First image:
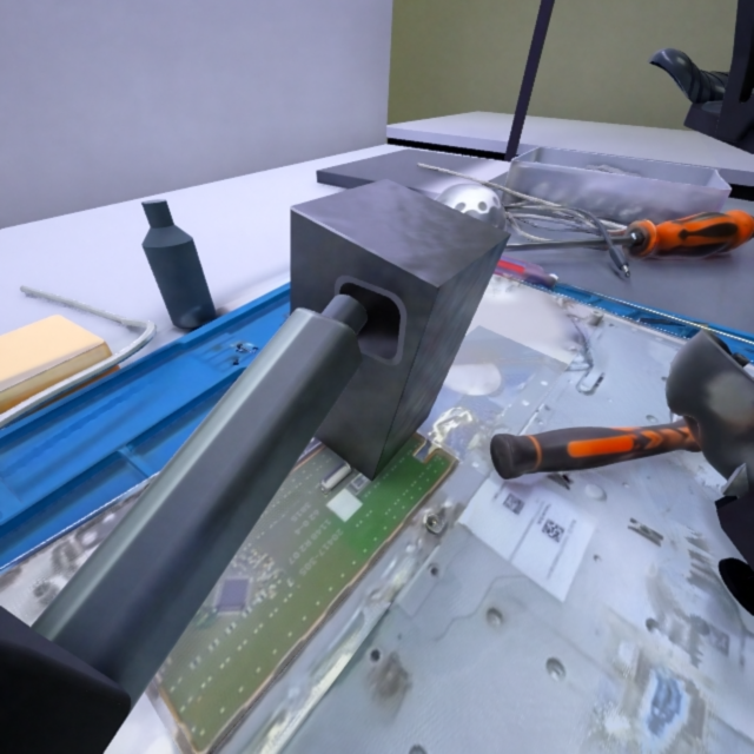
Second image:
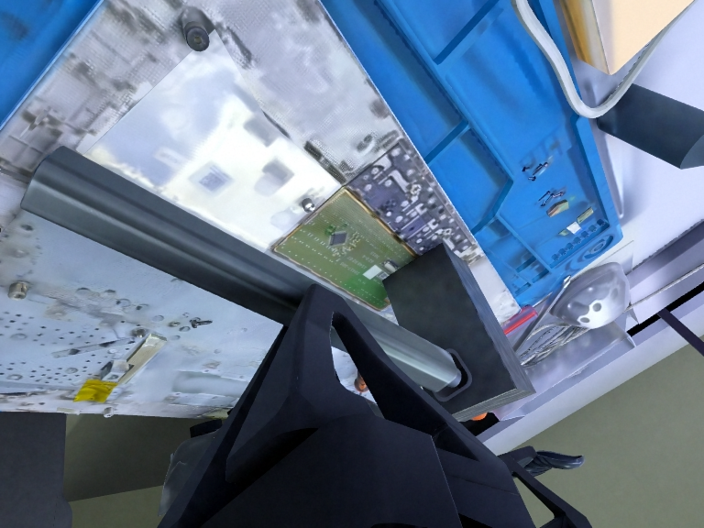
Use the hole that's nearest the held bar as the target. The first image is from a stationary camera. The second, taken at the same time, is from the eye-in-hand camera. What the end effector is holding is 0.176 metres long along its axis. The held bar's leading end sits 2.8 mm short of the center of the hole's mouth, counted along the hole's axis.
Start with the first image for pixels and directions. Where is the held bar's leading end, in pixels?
(351, 308)
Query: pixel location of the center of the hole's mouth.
(368, 322)
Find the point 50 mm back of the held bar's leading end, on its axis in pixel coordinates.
(214, 492)
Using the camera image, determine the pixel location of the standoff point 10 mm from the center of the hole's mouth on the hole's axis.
(342, 339)
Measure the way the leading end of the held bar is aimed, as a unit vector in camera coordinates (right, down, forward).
[0.48, -0.77, 0.42]
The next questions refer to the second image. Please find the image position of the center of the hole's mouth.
(446, 374)
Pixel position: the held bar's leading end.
(453, 377)
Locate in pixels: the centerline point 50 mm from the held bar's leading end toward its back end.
(381, 342)
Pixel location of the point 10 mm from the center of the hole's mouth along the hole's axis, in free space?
(438, 373)
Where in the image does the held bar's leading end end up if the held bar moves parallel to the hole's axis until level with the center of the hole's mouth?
(455, 378)
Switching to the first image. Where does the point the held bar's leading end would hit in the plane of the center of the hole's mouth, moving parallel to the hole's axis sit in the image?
(358, 304)
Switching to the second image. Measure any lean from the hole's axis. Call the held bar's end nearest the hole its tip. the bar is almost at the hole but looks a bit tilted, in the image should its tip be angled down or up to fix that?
its tip should be angled up.
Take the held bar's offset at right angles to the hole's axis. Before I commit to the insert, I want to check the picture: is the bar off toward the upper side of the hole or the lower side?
It's off toward the lower side in the picture.
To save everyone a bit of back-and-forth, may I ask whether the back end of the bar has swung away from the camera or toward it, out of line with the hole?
Away
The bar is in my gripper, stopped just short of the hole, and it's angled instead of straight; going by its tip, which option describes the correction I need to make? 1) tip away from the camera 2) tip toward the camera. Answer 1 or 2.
1
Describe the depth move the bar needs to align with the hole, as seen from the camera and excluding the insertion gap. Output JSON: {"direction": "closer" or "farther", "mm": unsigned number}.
{"direction": "farther", "mm": 5.0}
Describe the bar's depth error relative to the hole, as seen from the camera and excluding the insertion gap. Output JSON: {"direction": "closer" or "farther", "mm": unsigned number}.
{"direction": "closer", "mm": 5.0}
